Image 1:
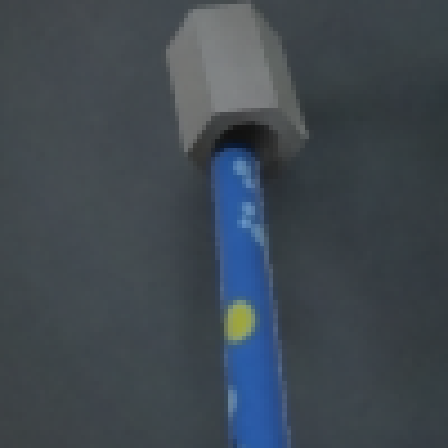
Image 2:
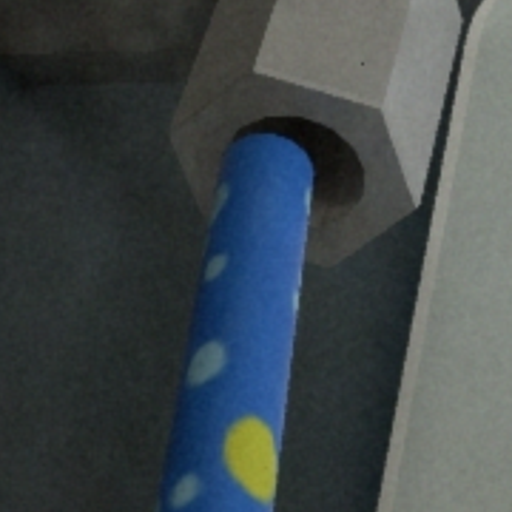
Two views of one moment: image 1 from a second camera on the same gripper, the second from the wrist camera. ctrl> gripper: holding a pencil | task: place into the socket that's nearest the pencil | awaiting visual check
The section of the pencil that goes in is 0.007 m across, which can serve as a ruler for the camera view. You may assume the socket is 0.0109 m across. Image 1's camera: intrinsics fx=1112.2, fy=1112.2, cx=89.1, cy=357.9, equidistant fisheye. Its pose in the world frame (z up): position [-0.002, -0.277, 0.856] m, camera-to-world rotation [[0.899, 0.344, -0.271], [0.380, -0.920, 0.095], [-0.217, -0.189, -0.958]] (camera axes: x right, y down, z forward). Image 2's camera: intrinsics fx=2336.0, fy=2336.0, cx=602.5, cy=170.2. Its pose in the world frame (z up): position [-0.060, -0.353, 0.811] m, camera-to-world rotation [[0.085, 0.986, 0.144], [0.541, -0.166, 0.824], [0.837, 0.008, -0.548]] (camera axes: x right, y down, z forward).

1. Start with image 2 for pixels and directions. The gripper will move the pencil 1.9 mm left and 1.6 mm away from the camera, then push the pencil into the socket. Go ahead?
Not yet. That move goes the wrong way. Swing the pencil's back end 5° left and 8° away from the camera, pivoting on its leading end. Move the pencil 1.9 mm right and 1.6 mm away from the camera. Then push it straight in.
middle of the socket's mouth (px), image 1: [246, 147]
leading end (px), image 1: [234, 165]
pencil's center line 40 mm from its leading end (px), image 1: [253, 361]
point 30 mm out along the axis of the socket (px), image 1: [280, 303]
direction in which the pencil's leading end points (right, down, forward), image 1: [0.03, -0.75, 0.66]
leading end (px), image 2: [266, 172]
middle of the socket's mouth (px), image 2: [293, 173]
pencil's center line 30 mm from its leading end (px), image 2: [226, 430]
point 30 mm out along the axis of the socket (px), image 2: [205, 463]
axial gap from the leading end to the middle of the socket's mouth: 2.7 mm
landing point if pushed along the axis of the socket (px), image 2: [273, 150]
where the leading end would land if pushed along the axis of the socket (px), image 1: [231, 152]

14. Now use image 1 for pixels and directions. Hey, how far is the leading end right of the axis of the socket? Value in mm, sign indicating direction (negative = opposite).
-2.4

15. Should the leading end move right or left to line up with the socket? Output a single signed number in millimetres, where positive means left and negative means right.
-2.4

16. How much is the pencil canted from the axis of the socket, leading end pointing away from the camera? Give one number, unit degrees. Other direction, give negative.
+9

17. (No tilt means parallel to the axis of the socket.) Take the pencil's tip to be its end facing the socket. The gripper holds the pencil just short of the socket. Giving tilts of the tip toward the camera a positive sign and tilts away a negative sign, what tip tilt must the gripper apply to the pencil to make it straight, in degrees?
+9°
